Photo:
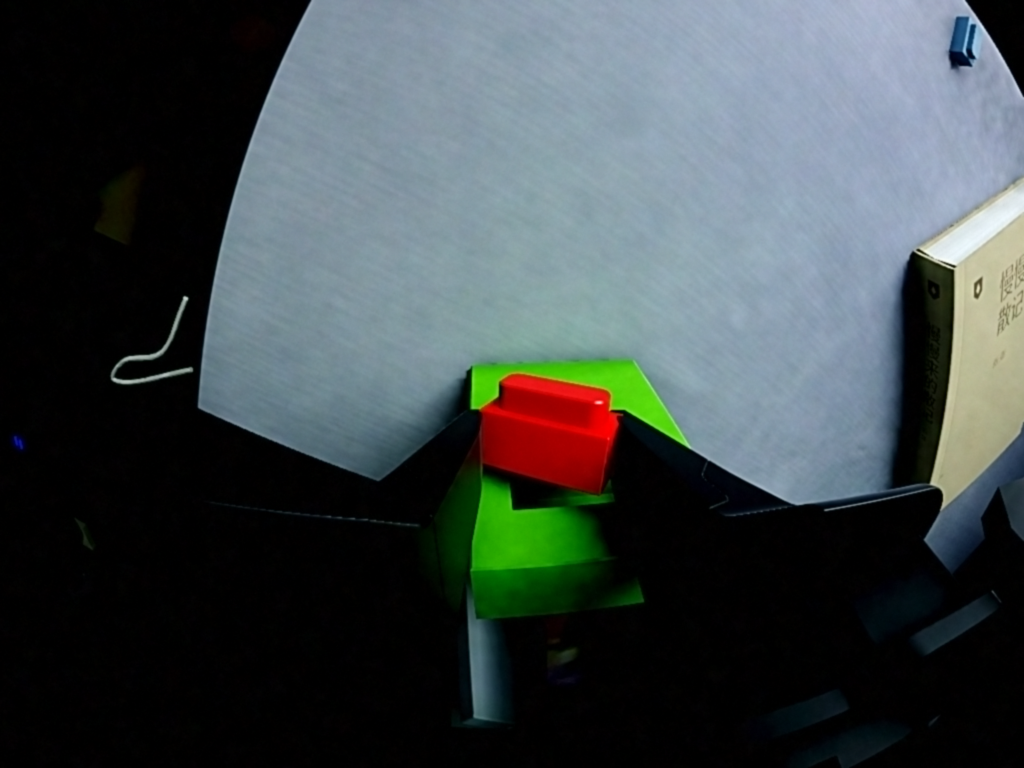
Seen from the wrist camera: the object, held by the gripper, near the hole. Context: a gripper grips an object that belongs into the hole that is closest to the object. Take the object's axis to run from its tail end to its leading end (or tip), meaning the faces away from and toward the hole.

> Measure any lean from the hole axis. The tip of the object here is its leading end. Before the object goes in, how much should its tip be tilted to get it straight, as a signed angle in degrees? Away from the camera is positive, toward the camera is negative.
+10°

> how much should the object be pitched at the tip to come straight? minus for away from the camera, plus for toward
-10°

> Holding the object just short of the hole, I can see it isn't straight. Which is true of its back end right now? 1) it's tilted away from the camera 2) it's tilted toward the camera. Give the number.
1

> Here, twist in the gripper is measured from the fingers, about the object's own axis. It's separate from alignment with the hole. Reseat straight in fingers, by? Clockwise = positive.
-28°

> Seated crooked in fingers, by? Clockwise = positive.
+28°

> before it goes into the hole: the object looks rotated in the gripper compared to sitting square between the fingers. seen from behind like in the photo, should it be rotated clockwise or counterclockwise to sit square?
counterclockwise

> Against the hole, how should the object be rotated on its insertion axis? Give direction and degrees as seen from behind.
Anticlockwise 31°

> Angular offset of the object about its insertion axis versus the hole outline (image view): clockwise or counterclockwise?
clockwise

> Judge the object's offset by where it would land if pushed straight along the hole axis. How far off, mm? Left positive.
7.6 mm

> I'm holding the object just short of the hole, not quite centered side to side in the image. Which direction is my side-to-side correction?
Rightward.

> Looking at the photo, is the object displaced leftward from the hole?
Yes
